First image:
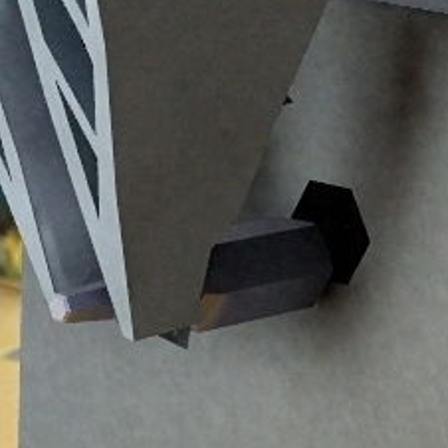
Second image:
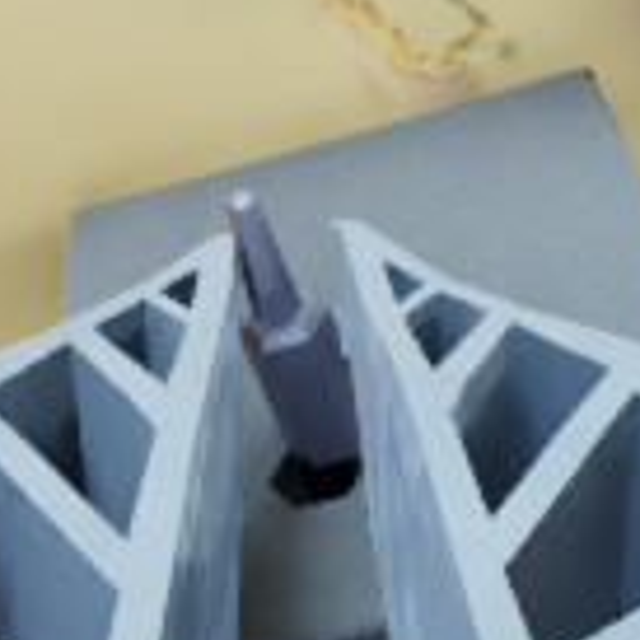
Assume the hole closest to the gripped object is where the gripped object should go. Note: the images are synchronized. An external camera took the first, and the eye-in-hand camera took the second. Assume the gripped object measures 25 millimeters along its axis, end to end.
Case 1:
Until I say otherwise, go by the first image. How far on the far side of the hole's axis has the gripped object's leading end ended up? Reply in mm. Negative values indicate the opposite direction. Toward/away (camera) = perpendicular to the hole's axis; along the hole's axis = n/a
2.4
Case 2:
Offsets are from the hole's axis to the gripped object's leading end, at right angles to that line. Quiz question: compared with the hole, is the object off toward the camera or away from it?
Away from it
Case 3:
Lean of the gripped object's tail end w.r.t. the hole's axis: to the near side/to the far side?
near side
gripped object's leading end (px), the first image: (304, 259)
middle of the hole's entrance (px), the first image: (328, 232)
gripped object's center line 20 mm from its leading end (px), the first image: (110, 300)
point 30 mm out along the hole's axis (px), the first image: (20, 296)
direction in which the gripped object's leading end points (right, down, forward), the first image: [0.52, -0.10, 0.85]
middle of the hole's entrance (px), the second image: (318, 471)
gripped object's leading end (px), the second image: (335, 441)
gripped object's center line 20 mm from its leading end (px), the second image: (252, 248)
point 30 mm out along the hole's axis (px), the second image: (198, 161)
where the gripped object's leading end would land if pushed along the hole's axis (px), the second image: (337, 447)
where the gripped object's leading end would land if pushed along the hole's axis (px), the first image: (310, 258)
